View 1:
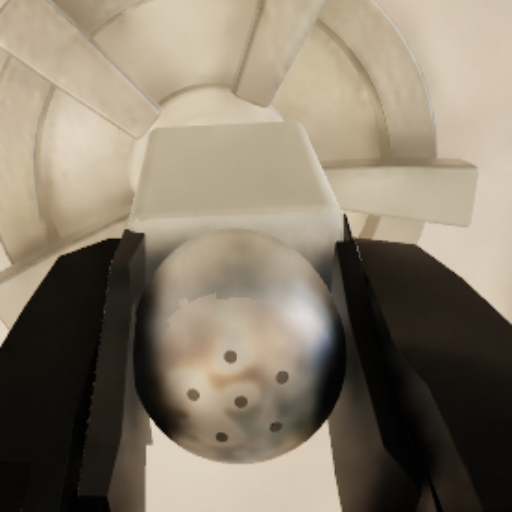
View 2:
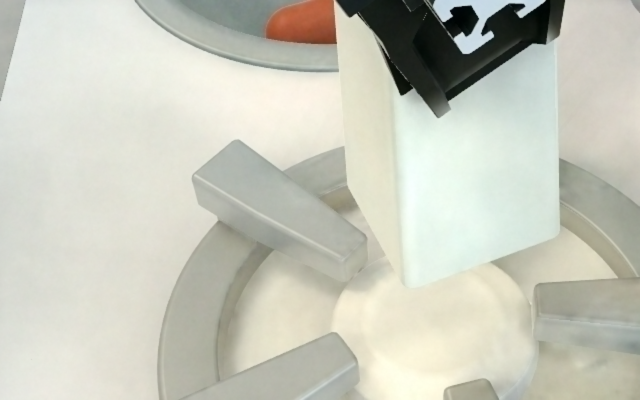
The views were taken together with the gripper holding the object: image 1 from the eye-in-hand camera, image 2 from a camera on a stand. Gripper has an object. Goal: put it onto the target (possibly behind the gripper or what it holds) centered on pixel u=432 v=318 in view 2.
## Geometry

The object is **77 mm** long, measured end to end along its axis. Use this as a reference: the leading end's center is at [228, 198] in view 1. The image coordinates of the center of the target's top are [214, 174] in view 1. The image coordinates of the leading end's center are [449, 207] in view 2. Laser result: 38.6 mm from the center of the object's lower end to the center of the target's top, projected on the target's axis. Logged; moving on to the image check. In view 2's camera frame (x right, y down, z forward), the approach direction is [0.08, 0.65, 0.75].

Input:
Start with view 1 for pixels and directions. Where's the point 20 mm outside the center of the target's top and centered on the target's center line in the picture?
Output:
[220, 192]
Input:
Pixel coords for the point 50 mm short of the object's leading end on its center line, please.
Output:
[237, 296]
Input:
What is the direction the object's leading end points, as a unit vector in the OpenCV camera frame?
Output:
[0.02, -0.22, 0.97]
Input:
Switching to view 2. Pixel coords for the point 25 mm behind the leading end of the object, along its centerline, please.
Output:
[445, 116]
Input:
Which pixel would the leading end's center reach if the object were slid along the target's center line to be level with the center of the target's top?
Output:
[446, 315]
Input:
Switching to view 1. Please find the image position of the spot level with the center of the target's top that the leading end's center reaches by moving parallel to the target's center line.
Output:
[216, 163]
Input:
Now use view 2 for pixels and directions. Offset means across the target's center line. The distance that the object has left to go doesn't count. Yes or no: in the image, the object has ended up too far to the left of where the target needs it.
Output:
No
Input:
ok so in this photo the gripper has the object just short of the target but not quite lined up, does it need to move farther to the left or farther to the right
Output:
farther to the left
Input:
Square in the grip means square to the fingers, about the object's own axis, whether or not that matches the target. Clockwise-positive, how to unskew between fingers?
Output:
+1.9°
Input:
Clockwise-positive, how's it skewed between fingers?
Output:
-1.9°
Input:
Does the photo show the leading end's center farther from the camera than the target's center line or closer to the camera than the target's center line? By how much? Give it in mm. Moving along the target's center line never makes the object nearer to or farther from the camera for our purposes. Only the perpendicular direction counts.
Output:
farther, 0.8 mm
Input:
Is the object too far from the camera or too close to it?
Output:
Too far from the camera, by 0.8 mm.
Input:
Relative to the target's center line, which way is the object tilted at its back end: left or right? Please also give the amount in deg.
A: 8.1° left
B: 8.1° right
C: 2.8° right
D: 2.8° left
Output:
D
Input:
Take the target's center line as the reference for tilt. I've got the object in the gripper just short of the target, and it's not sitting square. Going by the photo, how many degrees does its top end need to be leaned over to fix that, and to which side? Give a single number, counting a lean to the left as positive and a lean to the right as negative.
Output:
-2.8°
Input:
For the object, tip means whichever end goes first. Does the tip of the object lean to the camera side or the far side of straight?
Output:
It leans to the camera side, by 2.8°.
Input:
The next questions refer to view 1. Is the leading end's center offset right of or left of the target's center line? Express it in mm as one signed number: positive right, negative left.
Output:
0.5
